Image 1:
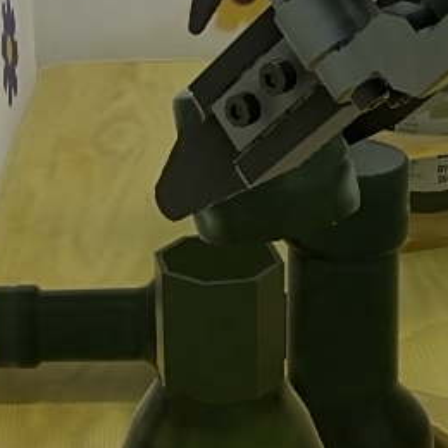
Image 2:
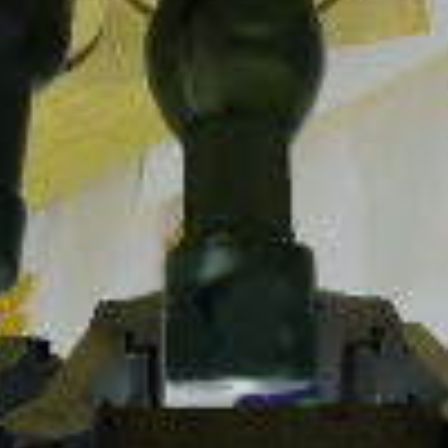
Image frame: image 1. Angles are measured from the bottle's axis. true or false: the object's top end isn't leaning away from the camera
false

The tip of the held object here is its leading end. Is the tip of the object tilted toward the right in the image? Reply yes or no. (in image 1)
yes

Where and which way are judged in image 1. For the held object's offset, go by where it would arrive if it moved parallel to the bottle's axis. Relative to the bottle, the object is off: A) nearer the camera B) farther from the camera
A

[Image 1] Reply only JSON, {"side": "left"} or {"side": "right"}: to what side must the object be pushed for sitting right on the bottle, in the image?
{"side": "left"}

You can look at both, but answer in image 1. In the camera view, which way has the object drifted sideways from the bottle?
To the right
